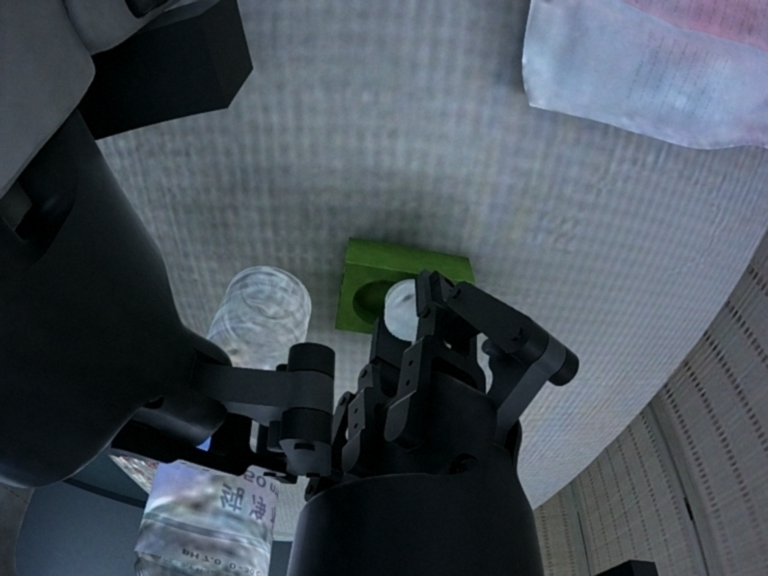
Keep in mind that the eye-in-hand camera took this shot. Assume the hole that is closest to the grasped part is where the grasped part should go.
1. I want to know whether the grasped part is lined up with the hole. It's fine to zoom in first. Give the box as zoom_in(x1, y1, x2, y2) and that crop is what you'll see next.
zoom_in(310, 210, 500, 400)
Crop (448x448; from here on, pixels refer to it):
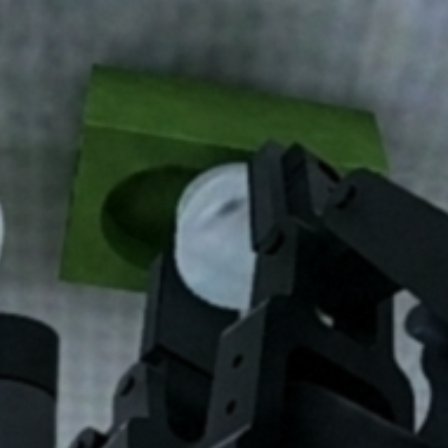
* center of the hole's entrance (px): (174, 223)
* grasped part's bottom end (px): (242, 218)
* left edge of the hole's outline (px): (99, 224)
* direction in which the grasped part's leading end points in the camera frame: [0.04, -0.52, 0.85]
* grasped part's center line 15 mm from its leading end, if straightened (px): (244, 263)
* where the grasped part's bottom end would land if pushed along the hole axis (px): (241, 209)
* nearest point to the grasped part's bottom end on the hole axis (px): (174, 232)
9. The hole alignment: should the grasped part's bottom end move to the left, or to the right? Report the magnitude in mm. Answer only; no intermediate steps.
left, 16 mm
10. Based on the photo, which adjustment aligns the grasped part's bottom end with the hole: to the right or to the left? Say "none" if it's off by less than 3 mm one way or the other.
left
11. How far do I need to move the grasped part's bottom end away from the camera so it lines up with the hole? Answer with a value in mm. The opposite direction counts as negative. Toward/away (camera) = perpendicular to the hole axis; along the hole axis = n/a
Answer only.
4
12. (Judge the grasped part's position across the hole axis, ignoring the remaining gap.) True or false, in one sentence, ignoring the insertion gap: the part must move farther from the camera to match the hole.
True, it must move farther from the camera.
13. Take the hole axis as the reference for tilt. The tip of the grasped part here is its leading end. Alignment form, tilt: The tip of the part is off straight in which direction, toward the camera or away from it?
The tip is off straight by 9° away from the camera.
